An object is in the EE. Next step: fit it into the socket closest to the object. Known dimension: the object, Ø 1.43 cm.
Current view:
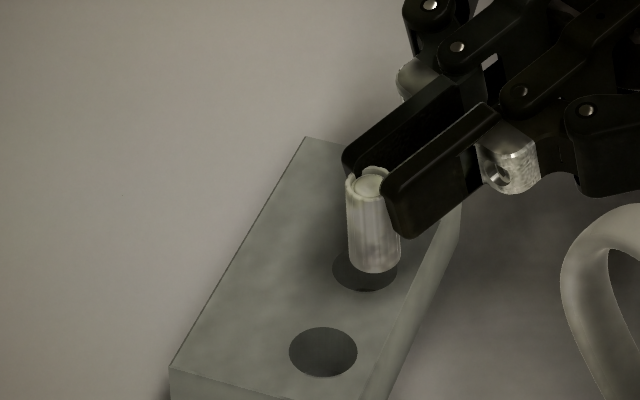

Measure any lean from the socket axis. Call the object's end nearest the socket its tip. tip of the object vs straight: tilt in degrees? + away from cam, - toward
+3.9°
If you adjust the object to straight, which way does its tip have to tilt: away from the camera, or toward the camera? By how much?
Toward the camera, 3.9 degrees
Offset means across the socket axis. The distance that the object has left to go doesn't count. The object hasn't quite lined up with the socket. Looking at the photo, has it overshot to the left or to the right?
It has overshot to the right.
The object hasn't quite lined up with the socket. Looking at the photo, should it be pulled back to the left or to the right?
It should be pulled back to the left.
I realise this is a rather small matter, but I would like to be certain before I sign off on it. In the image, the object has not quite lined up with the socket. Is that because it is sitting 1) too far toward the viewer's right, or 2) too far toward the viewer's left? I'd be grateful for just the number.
1
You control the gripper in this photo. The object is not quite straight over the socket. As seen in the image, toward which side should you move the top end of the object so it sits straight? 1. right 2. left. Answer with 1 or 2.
1
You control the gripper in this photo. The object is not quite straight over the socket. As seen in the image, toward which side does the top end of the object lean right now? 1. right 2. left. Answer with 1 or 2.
2
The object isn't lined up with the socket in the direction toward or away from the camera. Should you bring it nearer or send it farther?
Farther
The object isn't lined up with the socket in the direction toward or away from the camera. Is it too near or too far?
Too near
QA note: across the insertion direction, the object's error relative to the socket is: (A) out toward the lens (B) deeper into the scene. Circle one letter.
A
